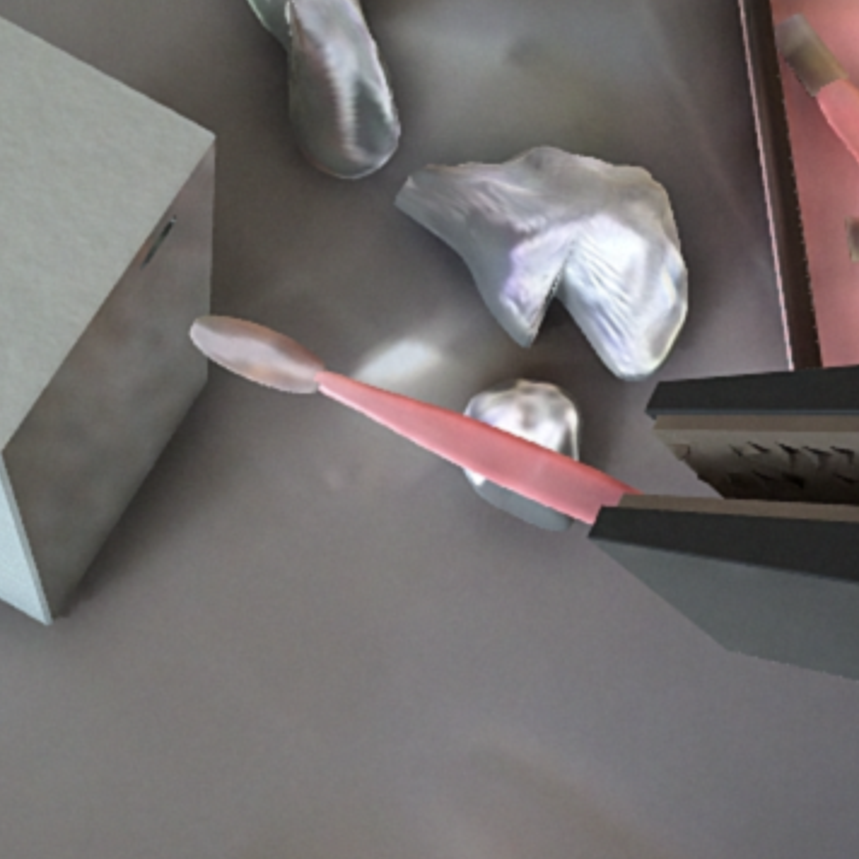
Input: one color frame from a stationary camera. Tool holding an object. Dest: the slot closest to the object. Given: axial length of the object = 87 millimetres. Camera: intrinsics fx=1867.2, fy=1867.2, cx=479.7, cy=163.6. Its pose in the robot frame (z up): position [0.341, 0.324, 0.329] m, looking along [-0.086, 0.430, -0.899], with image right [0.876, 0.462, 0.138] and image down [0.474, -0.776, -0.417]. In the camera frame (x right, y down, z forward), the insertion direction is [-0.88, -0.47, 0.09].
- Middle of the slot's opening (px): (158,242)
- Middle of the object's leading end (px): (192,326)
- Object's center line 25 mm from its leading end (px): (389,408)
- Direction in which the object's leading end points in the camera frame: [-0.92, -0.38, 0.01]
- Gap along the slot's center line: 7.4 mm
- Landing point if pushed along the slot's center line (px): (138,296)
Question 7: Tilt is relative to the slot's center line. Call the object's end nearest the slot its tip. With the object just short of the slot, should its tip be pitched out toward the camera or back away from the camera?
Back away from the camera
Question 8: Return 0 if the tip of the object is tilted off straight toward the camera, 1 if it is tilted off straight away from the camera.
0
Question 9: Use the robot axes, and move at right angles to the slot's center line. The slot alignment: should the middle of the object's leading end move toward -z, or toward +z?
+z
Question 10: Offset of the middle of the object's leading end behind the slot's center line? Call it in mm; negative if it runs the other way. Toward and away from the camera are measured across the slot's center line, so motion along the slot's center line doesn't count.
5.4
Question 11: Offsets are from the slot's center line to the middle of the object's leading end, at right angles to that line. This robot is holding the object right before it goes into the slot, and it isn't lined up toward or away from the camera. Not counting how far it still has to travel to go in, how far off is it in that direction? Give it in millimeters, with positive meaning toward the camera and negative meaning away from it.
-5.4 mm
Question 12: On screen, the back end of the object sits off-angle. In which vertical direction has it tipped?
Up
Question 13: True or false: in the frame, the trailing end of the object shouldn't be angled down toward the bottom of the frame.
False
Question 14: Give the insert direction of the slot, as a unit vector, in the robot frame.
[-1.00, 0.00, 0.00]
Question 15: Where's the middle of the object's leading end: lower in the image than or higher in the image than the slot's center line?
Lower
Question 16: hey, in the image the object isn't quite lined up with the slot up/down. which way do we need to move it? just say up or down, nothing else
up
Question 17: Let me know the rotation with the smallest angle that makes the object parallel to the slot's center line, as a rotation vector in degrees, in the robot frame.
[0, -1, -7]
